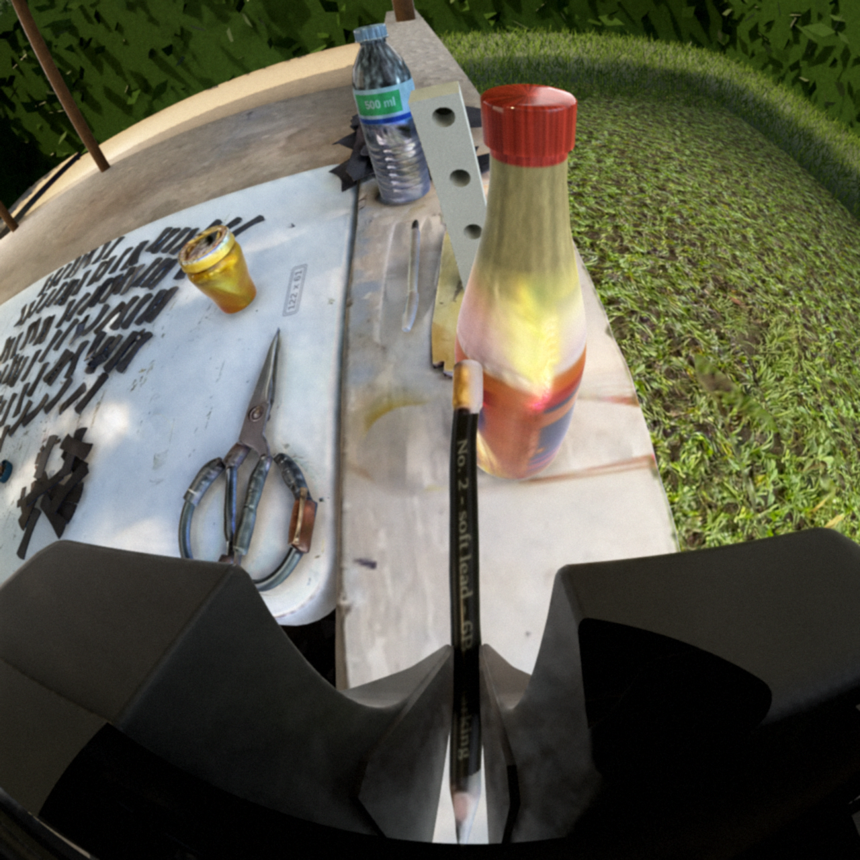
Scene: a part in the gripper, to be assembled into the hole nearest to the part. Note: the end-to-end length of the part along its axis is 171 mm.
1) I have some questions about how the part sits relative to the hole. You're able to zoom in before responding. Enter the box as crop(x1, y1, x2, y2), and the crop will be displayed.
crop(290, 120, 670, 500)
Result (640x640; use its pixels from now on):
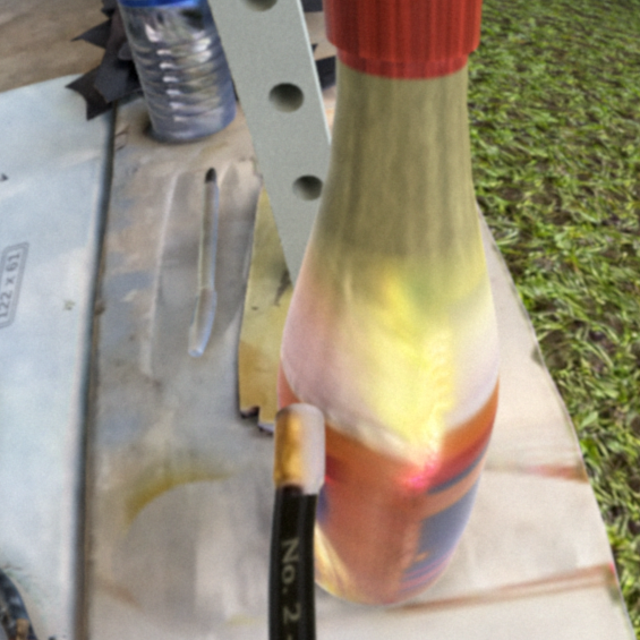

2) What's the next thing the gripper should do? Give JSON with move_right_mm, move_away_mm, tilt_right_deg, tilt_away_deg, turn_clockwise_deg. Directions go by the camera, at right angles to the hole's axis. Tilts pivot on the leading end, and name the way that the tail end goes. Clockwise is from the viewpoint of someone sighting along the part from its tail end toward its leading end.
{"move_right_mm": 0.2, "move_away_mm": -0.3, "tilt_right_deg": 0, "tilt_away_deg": 1, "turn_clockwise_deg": 0}

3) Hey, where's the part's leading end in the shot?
[299, 416]

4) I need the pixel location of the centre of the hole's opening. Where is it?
[286, 97]

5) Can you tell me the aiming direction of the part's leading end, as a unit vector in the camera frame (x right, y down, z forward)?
[0.03, -0.87, 0.50]

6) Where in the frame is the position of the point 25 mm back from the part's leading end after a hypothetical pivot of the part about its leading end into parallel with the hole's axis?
[301, 508]

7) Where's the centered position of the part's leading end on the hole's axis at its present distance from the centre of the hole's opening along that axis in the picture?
[299, 415]

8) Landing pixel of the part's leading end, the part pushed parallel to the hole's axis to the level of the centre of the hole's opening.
[285, 98]
